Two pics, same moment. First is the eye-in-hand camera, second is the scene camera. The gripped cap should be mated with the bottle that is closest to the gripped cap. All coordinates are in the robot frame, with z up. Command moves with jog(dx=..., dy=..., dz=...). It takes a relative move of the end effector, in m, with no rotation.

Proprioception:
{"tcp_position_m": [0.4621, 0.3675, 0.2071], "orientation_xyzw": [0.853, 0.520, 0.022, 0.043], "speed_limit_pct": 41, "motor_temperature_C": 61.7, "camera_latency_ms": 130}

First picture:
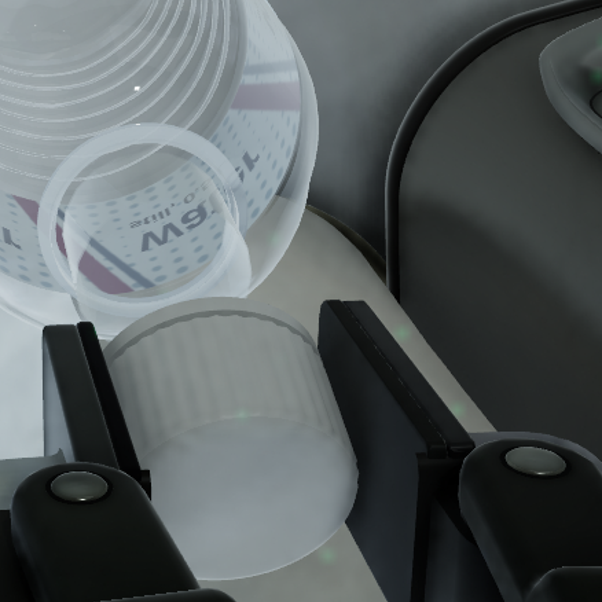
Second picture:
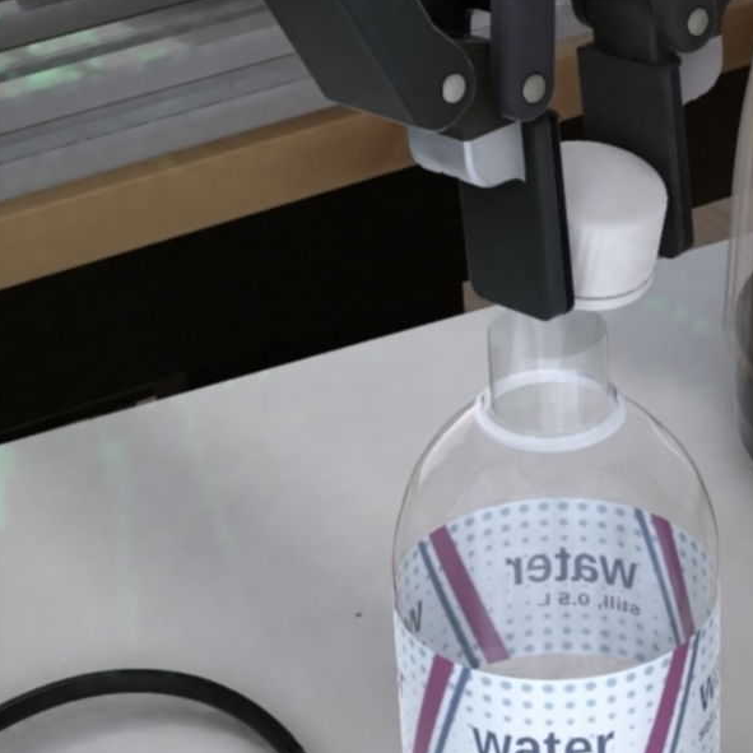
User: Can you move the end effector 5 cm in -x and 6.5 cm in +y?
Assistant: jog(dx=-0.0500, dy=0.0650, dz=0.0000)
